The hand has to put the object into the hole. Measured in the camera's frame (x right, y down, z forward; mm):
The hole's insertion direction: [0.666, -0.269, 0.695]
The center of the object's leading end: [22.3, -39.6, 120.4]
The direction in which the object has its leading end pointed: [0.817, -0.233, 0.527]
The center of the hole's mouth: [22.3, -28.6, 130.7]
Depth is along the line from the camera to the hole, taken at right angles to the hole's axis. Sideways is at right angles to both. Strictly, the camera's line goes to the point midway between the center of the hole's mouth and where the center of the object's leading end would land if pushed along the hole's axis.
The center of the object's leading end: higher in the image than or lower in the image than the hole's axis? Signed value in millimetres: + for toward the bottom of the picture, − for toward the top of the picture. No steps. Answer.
-13.0

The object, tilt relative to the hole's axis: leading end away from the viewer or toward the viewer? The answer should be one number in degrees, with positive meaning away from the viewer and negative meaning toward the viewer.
-13

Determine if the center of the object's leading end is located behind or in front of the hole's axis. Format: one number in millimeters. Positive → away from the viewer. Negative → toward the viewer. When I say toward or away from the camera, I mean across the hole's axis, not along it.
-6.4
